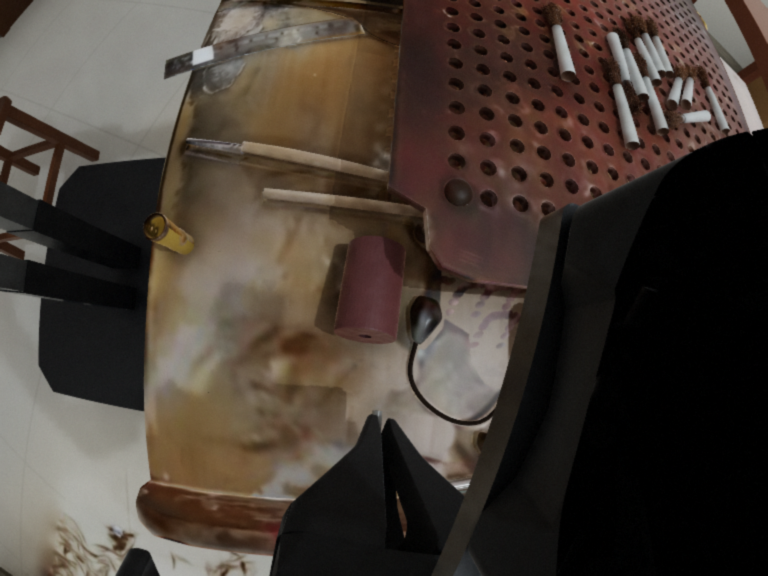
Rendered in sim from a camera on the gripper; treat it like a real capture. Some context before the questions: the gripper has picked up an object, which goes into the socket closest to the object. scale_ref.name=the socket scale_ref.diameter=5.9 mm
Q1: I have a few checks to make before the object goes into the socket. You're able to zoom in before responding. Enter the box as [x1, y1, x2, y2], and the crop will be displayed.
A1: [310, 310, 450, 450]
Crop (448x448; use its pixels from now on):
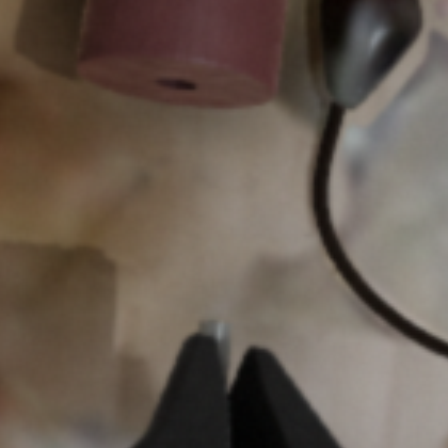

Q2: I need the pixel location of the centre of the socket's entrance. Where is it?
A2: [175, 84]

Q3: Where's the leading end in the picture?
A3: [215, 321]

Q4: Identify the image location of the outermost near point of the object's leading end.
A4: [216, 322]

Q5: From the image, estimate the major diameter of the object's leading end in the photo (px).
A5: 34

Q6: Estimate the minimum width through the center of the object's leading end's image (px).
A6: 1

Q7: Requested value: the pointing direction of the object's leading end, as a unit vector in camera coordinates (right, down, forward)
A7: [0.09, -0.95, 0.31]

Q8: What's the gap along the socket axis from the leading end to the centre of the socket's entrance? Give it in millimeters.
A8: 31.9 mm

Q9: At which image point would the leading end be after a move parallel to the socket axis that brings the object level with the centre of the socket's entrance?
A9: [245, 79]

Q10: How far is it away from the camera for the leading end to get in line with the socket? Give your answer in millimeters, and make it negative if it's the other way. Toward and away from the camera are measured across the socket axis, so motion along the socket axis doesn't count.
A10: +7.8

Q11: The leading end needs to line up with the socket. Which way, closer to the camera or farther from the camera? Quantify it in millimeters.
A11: 7.8 mm farther

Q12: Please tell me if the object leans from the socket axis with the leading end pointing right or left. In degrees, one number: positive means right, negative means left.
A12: -2

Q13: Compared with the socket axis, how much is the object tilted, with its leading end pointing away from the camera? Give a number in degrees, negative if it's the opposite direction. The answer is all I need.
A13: -3

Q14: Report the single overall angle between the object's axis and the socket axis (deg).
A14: 3
